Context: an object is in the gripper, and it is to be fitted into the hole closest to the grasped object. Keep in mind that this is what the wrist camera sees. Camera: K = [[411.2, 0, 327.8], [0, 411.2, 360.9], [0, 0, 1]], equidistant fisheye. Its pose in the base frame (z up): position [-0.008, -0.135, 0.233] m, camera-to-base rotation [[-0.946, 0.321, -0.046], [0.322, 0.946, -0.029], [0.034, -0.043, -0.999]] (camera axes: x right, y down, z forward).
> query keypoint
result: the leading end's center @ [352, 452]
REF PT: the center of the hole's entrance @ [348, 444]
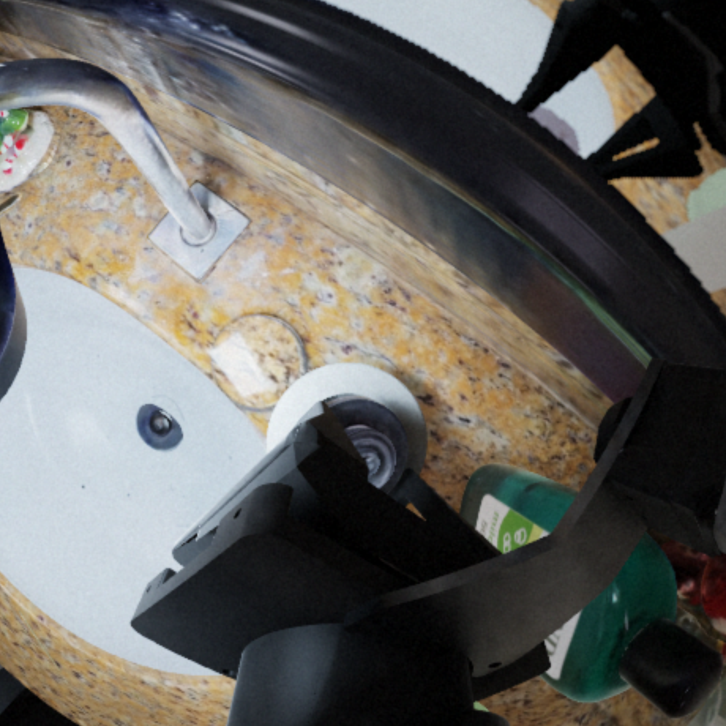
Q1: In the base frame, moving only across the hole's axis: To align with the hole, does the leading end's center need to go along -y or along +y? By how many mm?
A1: +y, 0.3 mm
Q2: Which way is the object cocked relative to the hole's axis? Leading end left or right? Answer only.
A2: left
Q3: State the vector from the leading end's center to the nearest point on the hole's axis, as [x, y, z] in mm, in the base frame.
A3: [-0.2, 0.3, 0.0]
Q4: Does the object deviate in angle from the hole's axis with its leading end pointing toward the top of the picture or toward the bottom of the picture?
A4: up
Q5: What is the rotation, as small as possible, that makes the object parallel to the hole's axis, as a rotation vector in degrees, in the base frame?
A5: [8, 11, 0]
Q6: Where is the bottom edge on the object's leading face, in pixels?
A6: [350, 504]
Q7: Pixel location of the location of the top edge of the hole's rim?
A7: [348, 393]
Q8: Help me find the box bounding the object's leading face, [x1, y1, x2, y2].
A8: [296, 395, 403, 505]
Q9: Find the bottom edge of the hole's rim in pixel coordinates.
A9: [348, 493]
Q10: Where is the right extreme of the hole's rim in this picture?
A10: [398, 443]
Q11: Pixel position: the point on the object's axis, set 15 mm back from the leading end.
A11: [363, 460]
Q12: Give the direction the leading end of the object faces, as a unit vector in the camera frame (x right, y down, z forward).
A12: [-0.26, -0.03, 0.97]
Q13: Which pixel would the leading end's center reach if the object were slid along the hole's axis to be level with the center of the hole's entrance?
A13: [347, 443]
